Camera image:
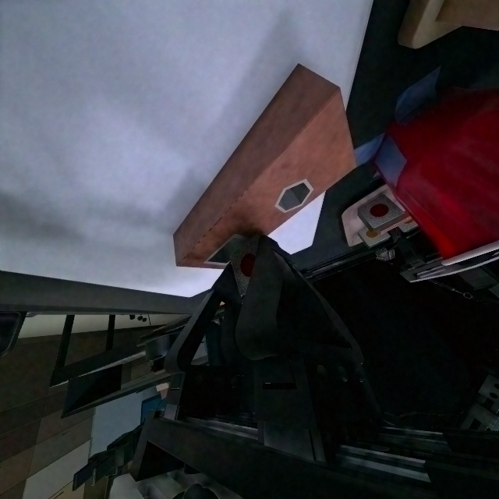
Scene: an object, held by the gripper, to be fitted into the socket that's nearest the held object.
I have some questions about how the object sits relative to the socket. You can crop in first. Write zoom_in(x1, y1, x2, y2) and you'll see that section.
zoom_in(170, 170, 310, 310)
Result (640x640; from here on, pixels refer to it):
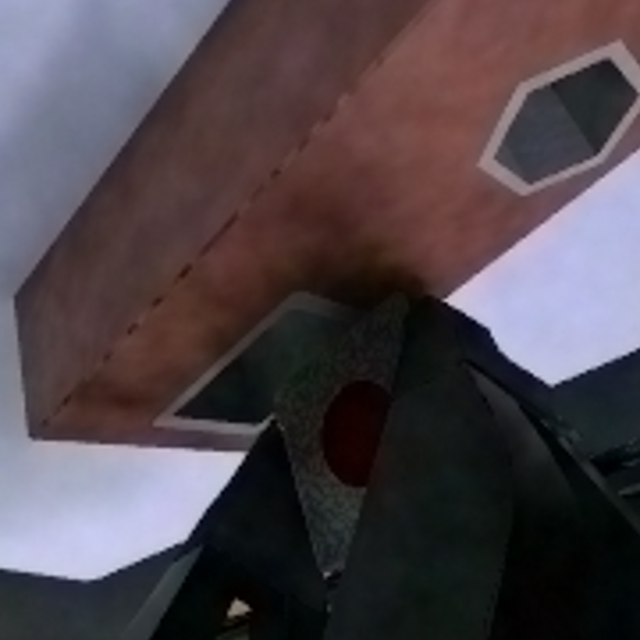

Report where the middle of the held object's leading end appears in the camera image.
(364, 349)

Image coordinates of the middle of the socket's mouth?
(272, 374)

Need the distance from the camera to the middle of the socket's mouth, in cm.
13.5 cm

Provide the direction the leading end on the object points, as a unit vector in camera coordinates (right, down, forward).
[-0.33, -0.84, 0.42]

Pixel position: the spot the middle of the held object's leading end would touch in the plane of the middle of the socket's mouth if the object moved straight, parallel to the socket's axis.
(361, 340)

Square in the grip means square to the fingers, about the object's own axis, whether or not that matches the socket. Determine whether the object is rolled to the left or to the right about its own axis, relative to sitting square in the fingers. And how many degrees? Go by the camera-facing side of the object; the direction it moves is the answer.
3° right

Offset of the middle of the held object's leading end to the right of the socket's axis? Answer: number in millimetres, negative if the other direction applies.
18.8

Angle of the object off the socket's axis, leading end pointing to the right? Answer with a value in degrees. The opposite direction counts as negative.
-1

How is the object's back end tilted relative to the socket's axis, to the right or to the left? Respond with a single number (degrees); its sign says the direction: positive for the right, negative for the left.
1
